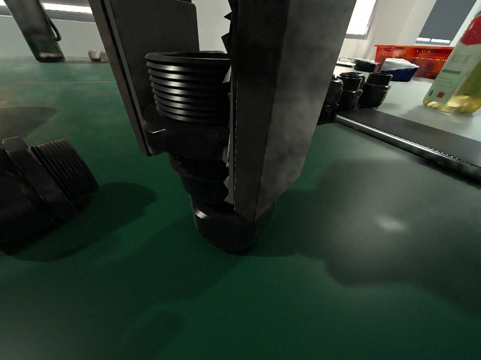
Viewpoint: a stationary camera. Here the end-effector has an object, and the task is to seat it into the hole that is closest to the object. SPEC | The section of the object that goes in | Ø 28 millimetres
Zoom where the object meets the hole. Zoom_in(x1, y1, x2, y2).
zoom_in(70, 0, 350, 280)
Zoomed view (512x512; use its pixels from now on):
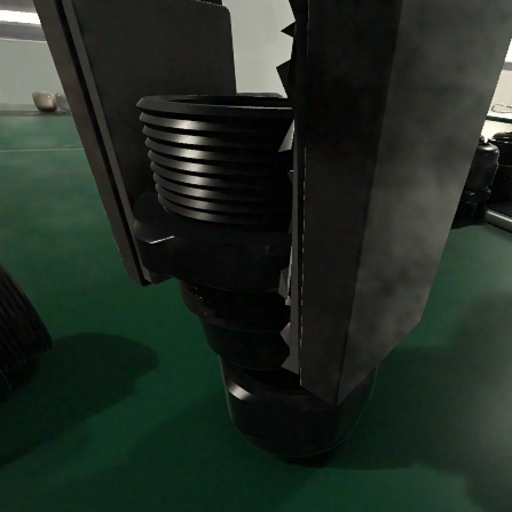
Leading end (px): (268, 340)
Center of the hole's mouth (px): (297, 338)
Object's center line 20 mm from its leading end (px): (263, 260)
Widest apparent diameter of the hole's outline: 133 px
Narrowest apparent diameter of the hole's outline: 85 px
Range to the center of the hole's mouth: 8.3 cm
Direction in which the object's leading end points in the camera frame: [-0.04, 0.80, 0.60]
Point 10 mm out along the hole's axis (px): (298, 305)
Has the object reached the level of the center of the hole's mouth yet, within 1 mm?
No
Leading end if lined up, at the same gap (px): (297, 327)
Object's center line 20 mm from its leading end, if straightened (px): (264, 260)
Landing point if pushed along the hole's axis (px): (268, 352)
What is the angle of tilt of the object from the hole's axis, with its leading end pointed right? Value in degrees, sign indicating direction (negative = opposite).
0
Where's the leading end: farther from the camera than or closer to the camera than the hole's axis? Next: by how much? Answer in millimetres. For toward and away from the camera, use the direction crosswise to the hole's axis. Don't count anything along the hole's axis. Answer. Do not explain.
5 mm closer
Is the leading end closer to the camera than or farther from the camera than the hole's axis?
Closer
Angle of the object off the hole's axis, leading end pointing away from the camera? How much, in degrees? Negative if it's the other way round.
-1
